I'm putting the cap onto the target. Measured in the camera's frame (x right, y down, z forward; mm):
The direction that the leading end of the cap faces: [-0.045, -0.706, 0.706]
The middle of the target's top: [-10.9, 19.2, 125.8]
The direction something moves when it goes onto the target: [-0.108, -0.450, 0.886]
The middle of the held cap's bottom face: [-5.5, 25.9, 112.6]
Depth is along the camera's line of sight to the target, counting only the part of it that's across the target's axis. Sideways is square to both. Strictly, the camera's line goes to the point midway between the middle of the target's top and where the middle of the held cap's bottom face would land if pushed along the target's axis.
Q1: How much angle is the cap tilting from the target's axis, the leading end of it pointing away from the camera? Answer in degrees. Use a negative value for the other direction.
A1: -18.0
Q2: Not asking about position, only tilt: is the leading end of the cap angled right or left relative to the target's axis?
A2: right
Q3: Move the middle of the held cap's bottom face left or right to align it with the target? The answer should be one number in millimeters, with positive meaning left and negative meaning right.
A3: 3.8
